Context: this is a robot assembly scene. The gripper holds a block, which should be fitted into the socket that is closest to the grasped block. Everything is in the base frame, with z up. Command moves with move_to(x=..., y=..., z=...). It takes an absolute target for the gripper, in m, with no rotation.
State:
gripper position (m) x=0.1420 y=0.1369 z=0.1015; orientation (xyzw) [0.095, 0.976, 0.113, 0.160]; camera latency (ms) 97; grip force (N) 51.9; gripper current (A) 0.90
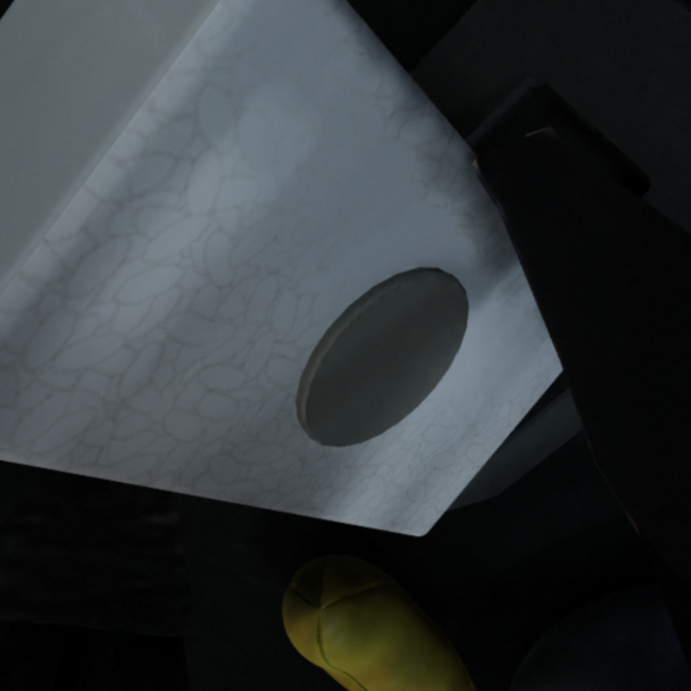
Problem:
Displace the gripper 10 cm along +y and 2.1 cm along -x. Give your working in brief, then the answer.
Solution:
Now at x=0.1420 y=0.1369 z=0.1015
Move by x=-0.0210 y=0.1000 z=0.0000
x: 0.1420 - 0.0210 = 0.1210
y: 0.1369 + 0.1000 = 0.2369
z: 0.1015 + 0.0000 = 0.1015
So: move_to(x=0.1210, y=0.2369, z=0.1015)
